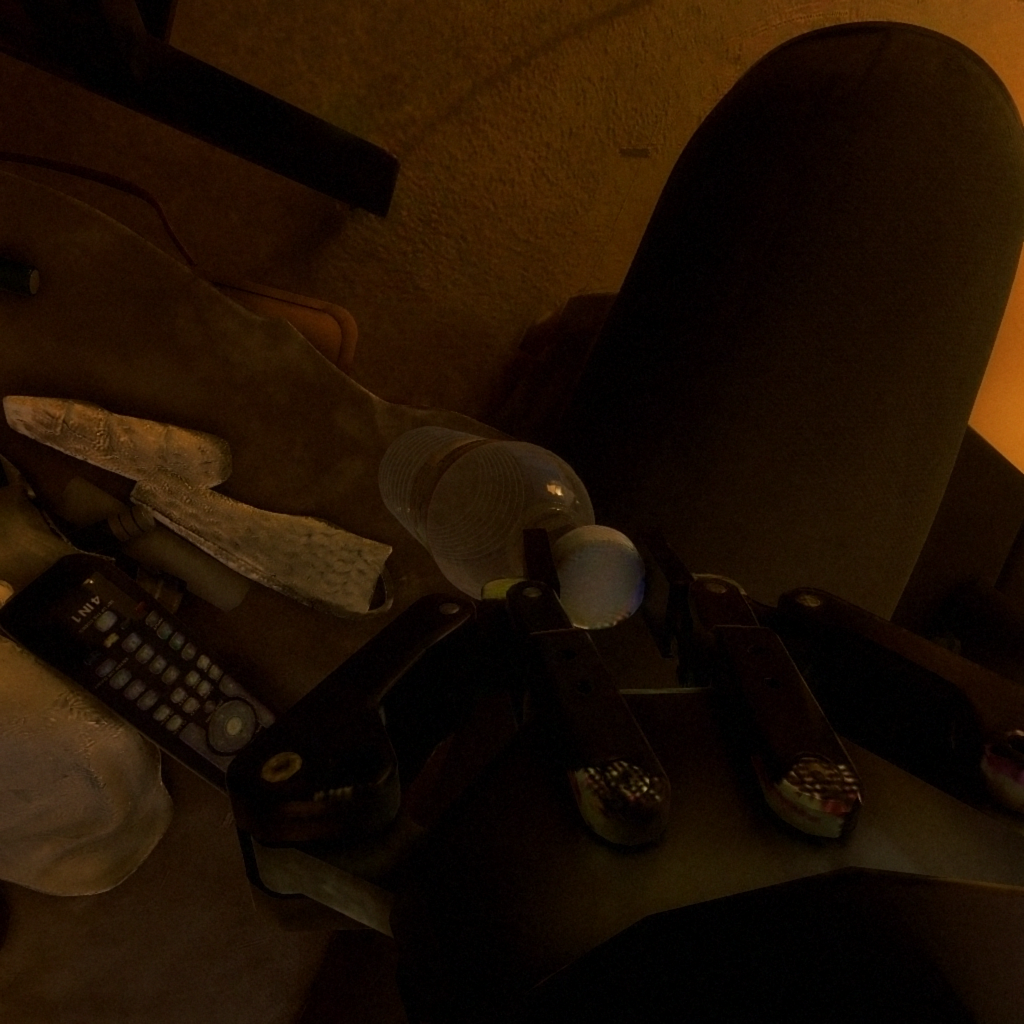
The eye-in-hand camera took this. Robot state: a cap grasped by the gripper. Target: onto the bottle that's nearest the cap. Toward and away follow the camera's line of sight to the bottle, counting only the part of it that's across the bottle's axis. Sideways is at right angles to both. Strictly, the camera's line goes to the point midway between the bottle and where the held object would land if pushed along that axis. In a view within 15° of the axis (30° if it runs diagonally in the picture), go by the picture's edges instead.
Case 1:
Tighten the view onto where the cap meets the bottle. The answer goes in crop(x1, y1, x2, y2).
crop(510, 480, 690, 660)
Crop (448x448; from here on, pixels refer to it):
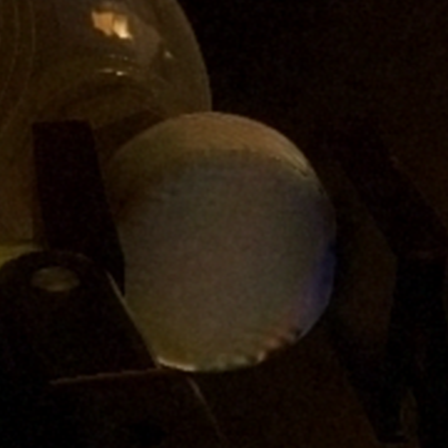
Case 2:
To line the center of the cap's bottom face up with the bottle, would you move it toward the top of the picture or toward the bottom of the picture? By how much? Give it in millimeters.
0.2 mm up
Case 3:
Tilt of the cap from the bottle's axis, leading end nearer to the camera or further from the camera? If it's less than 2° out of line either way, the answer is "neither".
Further
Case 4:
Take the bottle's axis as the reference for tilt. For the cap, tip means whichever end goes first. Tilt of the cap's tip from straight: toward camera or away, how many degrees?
Away, 12.7°
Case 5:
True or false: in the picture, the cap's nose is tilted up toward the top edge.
True
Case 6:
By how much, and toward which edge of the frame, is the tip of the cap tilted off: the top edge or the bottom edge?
16.7° toward the top edge
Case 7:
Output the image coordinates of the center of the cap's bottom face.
(202, 225)
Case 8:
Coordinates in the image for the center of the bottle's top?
(138, 186)
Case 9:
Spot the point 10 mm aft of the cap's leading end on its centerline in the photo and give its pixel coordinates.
(218, 263)
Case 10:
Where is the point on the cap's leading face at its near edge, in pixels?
(105, 161)
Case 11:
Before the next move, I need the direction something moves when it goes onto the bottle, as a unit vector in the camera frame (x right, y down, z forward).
[-0.38, -0.19, 0.91]
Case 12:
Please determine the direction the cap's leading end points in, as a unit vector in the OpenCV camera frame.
[-0.04, -0.34, 0.94]
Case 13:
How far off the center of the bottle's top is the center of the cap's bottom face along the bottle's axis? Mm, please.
17.1 mm
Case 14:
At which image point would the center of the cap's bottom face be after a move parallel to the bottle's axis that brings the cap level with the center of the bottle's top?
(137, 188)
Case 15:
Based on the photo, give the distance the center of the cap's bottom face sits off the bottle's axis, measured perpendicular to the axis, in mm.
0.2
